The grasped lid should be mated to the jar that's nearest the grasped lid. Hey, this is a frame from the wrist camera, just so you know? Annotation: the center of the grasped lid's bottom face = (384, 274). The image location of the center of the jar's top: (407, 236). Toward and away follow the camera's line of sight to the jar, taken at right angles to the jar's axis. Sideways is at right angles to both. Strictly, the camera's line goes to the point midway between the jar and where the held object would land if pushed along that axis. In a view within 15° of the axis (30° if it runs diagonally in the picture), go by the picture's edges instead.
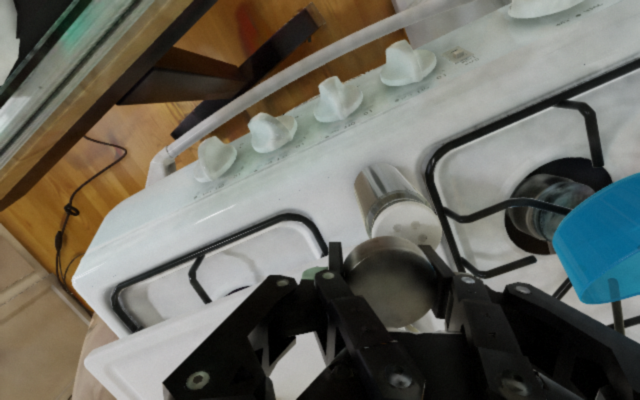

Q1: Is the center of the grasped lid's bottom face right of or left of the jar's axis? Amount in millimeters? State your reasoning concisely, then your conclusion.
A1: Leading end at (384, 274), jar at (407, 236)
Gap along the axis ≈ 25.1 mm
Pushed straight on, it lands at (376, 249)
Its miss has a component of 34.0 px left
Scale that way ≈ 1.77 px/mm
Offset = 34.0 / 1.77 = 19.2 mm
=> Left, 19.2 mm

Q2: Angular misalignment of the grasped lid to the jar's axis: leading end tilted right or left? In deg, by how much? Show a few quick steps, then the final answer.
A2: Leading end at (384, 274)
10 mm back along its center line: (388, 286)
If it were straight, that would be at (388, 287)
The difference has a component of 0.2 px right
At about 2.15 px/mm, that's 0.2 / 2.15 = 0.1 mm
Its tail end leans asin(0.1 / 10) = 1° that way, so its leading end points left
=> Left, 1 deg
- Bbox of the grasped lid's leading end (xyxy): [340, 235, 428, 310]
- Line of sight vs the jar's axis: 31 deg
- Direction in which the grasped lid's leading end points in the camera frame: [0.01, -0.33, 0.95]
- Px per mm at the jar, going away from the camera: 1.5
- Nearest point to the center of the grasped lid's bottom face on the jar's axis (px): (421, 260)
